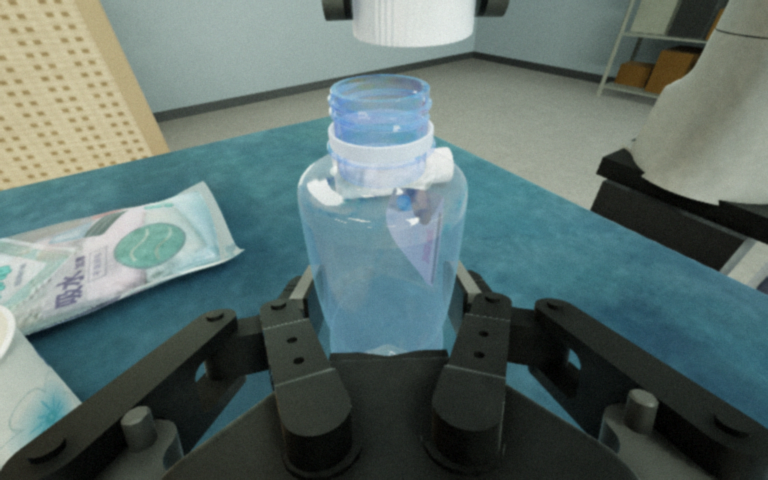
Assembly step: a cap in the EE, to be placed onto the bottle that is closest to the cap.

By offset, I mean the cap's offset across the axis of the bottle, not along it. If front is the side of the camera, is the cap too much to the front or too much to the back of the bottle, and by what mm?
Too much to the back, 7 mm.
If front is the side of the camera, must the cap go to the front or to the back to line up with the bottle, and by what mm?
To the front, 7 mm.
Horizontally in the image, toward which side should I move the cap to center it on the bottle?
The left.
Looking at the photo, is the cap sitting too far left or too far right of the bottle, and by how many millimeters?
Too far right, 9 mm
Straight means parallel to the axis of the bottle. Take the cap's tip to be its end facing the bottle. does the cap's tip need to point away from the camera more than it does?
no
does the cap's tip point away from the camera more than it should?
yes
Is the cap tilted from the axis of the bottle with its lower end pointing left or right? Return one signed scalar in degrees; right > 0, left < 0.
0
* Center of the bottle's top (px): [379, 86]
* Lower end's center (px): [412, 31]
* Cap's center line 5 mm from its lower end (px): [412, 9]
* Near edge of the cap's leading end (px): [414, 47]
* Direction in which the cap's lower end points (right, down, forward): [0.03, 0.72, 0.69]
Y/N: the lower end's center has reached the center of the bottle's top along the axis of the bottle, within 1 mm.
No
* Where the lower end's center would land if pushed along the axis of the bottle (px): [410, 79]
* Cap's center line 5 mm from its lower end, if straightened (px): [412, 9]
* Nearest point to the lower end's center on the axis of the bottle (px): [378, 36]
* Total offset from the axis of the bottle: 11 mm
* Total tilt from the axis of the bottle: 5 degrees
